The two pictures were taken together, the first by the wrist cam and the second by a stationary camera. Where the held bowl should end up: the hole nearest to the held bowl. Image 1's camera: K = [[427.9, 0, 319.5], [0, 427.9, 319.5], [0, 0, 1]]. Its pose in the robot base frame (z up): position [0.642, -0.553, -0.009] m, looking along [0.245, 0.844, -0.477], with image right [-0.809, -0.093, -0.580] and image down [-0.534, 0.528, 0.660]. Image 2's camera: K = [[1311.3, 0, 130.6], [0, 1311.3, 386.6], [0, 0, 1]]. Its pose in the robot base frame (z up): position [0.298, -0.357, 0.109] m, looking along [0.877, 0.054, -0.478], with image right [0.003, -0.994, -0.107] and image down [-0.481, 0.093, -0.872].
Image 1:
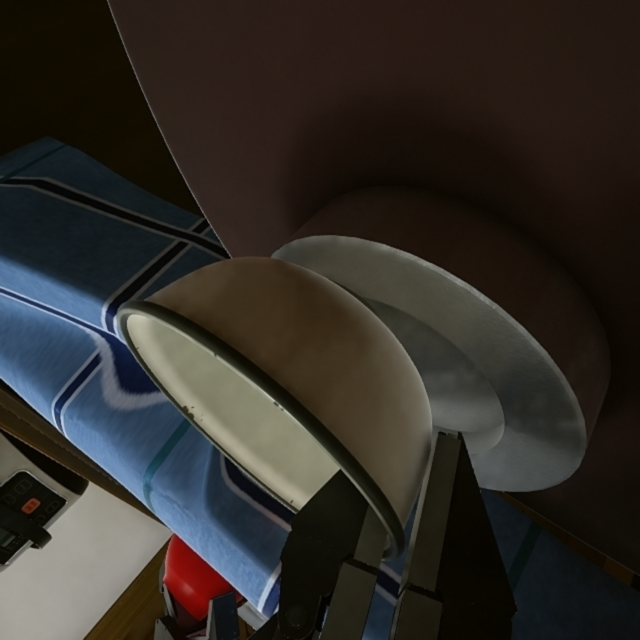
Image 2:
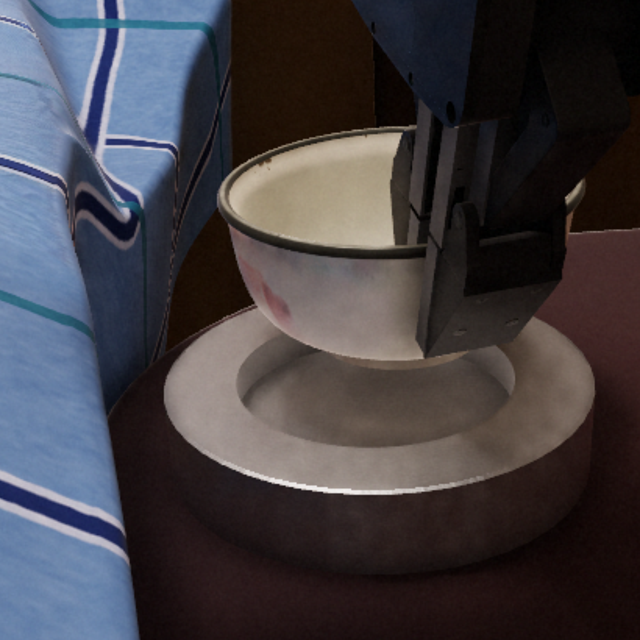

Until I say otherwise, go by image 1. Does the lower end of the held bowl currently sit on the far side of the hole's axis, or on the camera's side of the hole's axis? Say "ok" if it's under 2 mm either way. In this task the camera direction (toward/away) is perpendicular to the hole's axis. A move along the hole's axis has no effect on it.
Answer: Camera's side
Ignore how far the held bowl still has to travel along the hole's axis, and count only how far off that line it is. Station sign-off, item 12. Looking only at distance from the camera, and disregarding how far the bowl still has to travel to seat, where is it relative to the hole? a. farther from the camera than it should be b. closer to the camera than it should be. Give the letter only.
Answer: b
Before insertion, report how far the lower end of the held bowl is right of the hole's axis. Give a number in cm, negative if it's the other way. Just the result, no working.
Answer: -2.55
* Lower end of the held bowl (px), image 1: x=340, y=331
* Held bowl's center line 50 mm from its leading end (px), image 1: x=247, y=440
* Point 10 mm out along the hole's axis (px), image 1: x=377, y=400
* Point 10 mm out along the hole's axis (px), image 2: x=372, y=346
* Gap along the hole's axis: 0.13 cm
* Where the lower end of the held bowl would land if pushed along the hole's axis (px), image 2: x=398, y=335
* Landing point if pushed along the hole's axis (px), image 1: x=342, y=329
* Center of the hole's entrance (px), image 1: x=391, y=380
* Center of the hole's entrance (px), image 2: x=372, y=375
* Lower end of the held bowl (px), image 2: x=397, y=332
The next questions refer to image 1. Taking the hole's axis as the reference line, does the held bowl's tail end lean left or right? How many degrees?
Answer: Left, 1°
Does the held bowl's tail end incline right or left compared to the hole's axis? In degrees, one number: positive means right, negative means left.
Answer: -1
